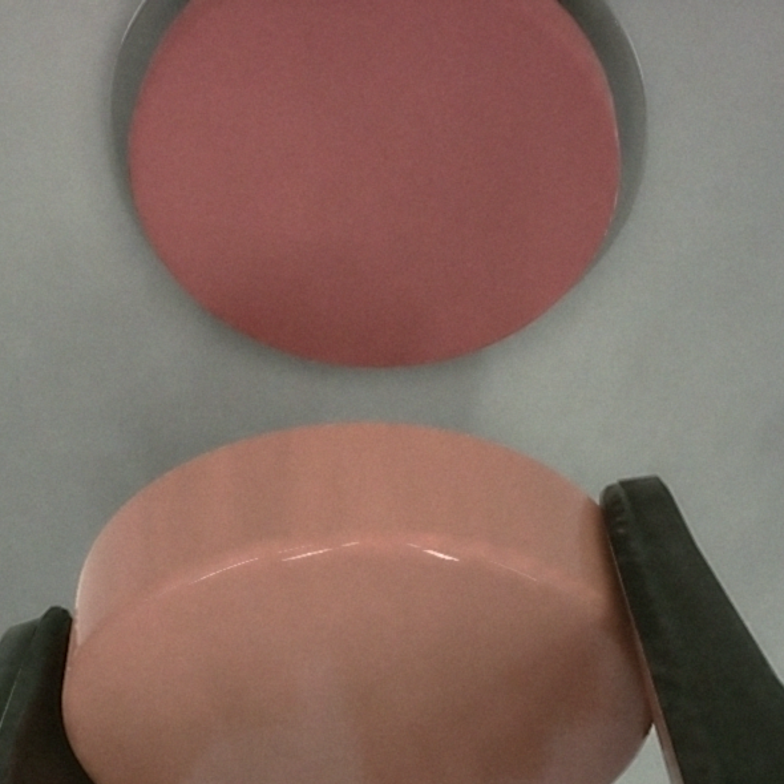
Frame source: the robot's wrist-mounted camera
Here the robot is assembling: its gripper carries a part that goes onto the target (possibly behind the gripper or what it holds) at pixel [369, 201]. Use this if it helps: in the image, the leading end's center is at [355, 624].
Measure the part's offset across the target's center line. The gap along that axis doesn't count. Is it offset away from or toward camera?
Away
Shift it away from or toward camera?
Toward
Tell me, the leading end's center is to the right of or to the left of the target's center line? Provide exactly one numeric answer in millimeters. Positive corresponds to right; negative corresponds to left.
1.9
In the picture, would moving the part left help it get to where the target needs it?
Yes
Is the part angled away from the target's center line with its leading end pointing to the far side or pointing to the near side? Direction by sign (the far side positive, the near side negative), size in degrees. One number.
7
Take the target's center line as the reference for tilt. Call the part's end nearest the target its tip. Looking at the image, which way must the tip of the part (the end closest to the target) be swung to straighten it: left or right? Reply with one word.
right
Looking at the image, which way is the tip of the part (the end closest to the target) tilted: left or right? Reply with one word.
left
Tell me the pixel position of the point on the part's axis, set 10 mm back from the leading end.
[358, 708]
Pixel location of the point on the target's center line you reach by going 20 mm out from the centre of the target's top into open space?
[357, 344]
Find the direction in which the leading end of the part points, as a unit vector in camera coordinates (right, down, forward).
[-0.01, -0.73, 0.69]
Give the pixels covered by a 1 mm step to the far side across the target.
8.2
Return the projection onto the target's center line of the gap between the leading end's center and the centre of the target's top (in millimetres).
32.3 mm
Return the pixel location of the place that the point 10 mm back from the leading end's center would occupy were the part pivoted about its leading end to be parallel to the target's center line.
[349, 713]
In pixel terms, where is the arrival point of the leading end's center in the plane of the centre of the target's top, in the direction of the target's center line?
[372, 390]
